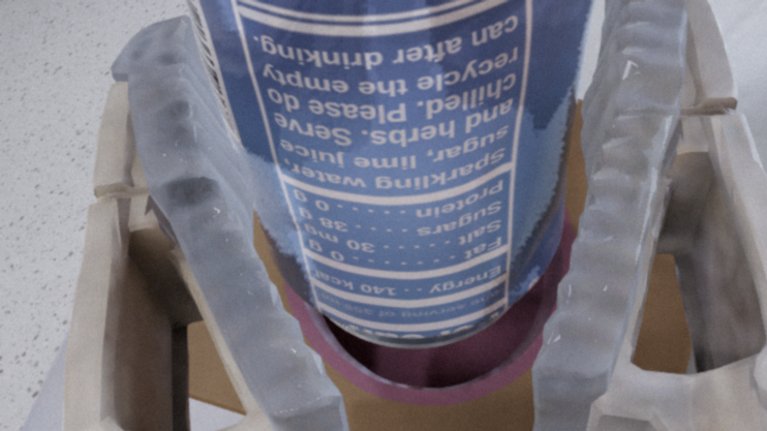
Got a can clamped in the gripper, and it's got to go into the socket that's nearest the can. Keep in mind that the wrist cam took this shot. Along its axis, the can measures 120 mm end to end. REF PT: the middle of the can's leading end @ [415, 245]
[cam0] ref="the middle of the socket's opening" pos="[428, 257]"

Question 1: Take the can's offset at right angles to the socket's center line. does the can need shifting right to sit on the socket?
yes

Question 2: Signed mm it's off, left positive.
3 mm

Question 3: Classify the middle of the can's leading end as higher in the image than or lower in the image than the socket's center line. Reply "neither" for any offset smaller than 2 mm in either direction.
neither

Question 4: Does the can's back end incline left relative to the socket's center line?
Yes

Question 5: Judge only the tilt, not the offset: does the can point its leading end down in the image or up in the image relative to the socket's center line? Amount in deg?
27 degrees down

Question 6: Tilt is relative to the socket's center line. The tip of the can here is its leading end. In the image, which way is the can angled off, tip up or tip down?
Tip down

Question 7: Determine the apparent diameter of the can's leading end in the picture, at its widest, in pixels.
233

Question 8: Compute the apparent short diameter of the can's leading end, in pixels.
192

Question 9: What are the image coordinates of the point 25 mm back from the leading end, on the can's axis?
[409, 178]

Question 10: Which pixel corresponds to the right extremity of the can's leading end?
[533, 242]

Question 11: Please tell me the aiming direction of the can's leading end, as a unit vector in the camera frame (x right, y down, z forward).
[0.07, 0.59, 0.80]

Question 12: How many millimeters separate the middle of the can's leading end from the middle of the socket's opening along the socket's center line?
Hard to tell from nearly end-on: roughly 4 to 27 mm. A side view would settle it.

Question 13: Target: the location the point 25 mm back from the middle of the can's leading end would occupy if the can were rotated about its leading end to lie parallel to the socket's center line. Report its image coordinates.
[414, 228]

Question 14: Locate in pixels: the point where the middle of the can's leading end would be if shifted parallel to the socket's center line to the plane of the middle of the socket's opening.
[417, 257]
